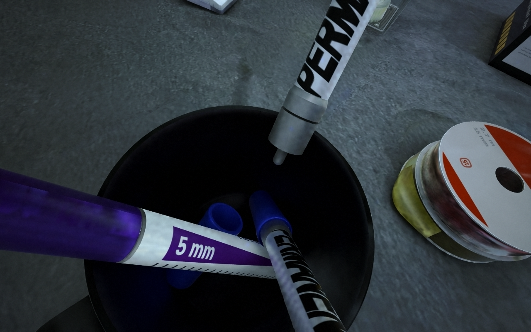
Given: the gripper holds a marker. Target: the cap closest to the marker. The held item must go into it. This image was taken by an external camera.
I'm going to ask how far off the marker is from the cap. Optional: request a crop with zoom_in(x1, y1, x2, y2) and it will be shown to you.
zoom_in(80, 30, 370, 320)
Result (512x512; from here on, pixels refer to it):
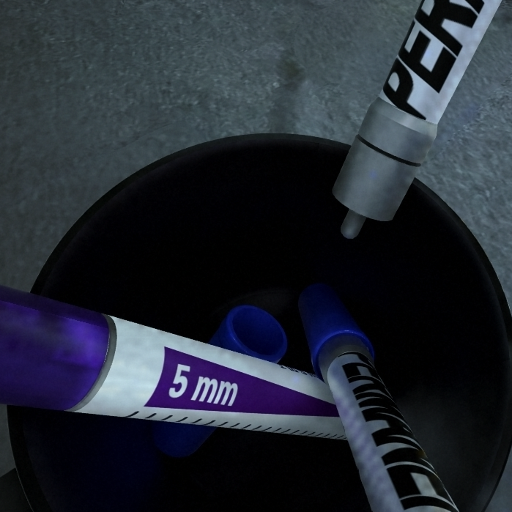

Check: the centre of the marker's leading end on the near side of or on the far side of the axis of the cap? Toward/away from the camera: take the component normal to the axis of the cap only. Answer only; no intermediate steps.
Near side

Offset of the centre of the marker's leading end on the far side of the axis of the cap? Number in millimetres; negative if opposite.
-5.0

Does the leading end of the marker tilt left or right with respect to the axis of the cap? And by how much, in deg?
13° right

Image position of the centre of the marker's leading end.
(346, 237)

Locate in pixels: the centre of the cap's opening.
(258, 330)

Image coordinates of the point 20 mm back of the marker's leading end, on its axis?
(391, 144)

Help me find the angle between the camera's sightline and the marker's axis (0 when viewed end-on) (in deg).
67

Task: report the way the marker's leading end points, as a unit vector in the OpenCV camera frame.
[-0.38, 0.83, 0.42]

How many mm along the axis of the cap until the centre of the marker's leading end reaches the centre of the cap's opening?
35.5 mm

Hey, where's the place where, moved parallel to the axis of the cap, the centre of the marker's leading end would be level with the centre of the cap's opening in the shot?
(256, 346)

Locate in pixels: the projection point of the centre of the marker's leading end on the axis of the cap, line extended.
(344, 224)
